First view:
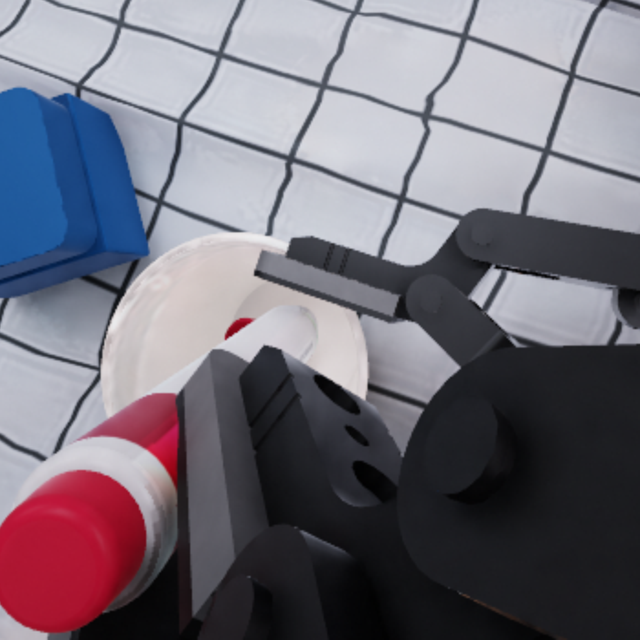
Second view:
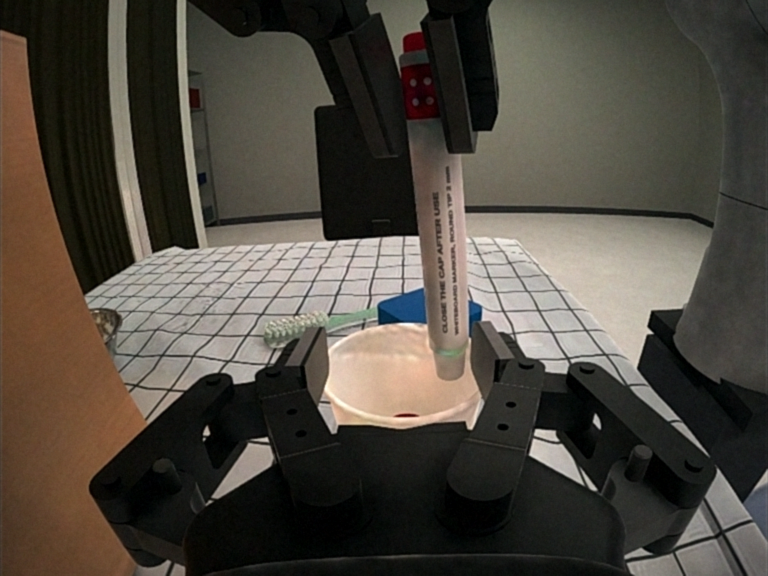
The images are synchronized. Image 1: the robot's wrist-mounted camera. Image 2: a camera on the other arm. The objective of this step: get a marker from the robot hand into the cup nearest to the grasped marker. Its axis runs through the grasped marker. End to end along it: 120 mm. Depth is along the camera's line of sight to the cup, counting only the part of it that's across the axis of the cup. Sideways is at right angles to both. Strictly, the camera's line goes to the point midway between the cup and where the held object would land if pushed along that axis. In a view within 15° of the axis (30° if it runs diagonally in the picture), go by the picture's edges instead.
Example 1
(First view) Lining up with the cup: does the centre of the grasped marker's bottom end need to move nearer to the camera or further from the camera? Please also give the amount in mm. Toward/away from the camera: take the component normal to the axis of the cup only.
22.4 mm further
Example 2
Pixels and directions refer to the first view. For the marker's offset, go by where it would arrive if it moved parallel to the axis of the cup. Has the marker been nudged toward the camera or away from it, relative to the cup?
Toward it
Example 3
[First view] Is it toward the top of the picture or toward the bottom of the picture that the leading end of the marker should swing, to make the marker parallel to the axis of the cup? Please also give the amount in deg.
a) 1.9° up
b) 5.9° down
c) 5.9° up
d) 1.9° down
b
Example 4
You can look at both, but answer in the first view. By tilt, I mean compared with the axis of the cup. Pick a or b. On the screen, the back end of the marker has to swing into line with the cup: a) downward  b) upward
b
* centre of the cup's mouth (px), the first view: (230, 369)
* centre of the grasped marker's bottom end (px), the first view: (297, 326)
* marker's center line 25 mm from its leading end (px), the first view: (278, 344)
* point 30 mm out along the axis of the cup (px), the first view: (190, 386)
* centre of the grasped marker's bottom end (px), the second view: (450, 372)
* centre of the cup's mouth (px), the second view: (404, 363)
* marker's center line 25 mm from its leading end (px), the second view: (447, 318)
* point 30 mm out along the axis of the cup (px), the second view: (403, 300)
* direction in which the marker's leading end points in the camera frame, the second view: [0.13, 0.89, 0.44]
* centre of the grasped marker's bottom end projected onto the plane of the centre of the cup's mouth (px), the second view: (449, 381)
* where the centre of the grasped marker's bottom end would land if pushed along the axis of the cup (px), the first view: (300, 325)
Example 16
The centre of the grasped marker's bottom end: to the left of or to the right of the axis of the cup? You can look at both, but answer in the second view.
right
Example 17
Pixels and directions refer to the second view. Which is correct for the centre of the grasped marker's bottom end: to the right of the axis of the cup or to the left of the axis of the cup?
right
